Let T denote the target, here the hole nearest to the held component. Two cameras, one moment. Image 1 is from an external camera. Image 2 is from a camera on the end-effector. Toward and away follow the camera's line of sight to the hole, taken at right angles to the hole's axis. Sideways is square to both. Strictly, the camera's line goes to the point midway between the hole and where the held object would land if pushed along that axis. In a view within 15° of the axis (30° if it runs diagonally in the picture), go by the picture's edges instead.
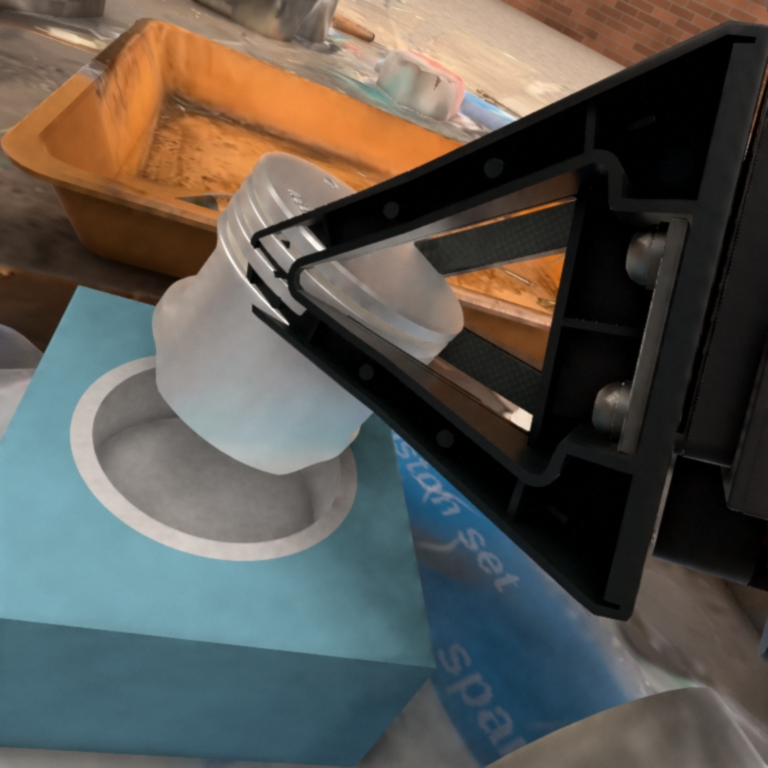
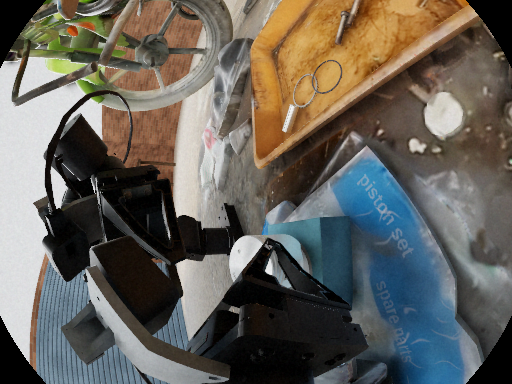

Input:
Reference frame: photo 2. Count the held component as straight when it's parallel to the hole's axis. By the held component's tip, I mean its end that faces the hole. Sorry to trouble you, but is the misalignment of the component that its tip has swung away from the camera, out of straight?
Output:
Yes
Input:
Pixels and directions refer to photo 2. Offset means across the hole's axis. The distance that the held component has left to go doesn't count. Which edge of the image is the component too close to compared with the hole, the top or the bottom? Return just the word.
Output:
top
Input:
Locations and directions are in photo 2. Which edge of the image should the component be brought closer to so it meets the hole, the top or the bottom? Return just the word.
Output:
bottom
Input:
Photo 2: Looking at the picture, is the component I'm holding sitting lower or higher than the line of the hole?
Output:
higher
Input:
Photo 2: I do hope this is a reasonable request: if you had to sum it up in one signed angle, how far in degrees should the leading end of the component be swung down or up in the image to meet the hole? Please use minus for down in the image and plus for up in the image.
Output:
-2°
